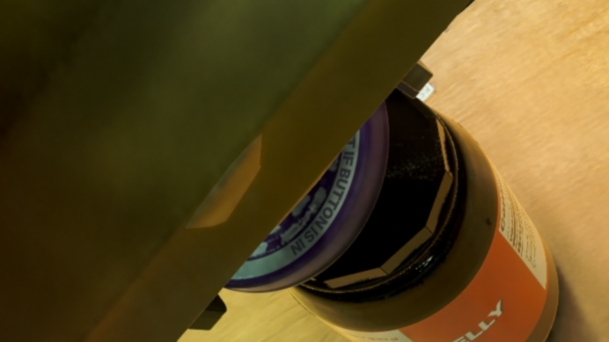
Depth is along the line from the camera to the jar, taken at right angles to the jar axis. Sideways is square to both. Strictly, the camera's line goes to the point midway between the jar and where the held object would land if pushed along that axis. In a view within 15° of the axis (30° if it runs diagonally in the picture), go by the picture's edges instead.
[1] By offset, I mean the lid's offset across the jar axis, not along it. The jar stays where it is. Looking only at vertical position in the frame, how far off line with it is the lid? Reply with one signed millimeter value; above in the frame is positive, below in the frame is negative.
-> -9 mm
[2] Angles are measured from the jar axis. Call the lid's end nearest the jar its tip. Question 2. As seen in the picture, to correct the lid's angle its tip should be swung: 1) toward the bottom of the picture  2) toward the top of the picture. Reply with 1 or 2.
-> 1
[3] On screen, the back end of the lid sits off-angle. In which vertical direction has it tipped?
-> Down
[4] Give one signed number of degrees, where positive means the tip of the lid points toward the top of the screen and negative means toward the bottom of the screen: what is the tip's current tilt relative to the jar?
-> 14
